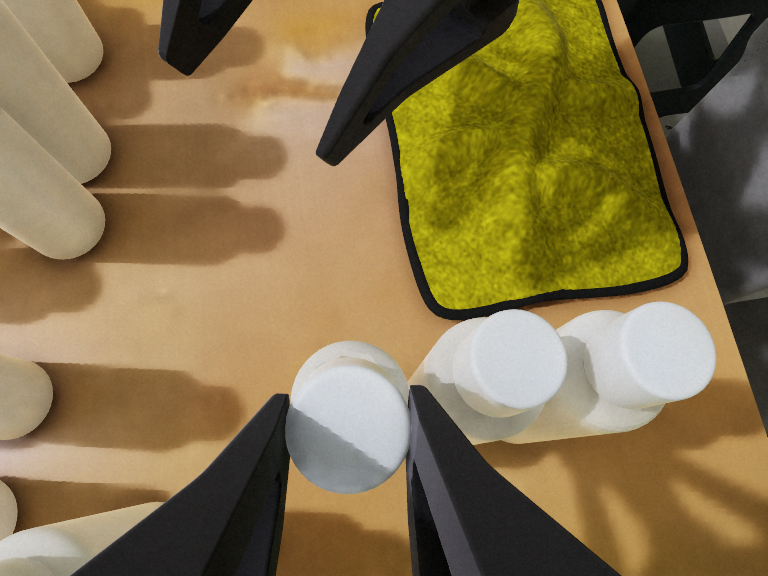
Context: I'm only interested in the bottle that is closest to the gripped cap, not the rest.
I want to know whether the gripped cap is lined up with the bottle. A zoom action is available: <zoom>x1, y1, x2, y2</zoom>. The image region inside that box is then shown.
<zoom>240, 326, 490, 576</zoom>
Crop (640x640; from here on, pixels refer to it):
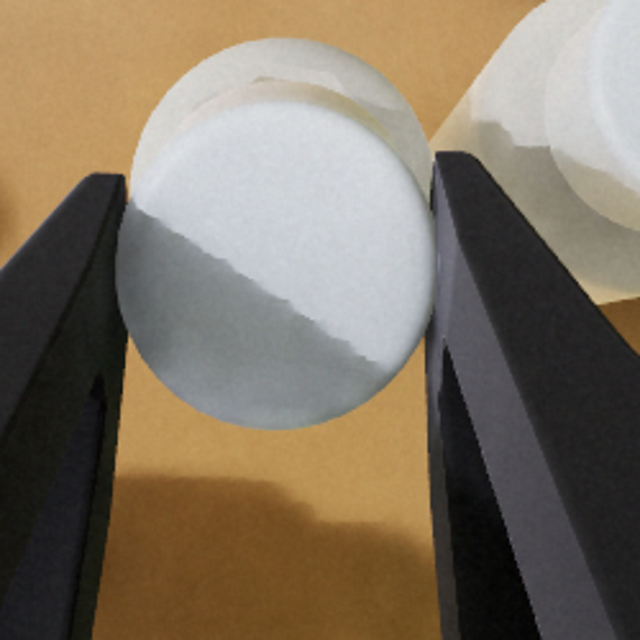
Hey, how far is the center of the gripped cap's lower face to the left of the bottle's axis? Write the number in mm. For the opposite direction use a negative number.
-0.2
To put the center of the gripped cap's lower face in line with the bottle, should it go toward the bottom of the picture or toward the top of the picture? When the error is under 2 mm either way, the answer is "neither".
Up
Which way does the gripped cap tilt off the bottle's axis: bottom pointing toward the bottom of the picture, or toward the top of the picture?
Up
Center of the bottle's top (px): (280, 159)
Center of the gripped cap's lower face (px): (280, 218)
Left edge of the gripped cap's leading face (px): (141, 218)
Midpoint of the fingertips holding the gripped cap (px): (279, 219)
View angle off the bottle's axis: 6°
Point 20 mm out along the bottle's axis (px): (278, 135)
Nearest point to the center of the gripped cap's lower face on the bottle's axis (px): (279, 150)
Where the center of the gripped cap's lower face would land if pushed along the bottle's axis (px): (281, 224)
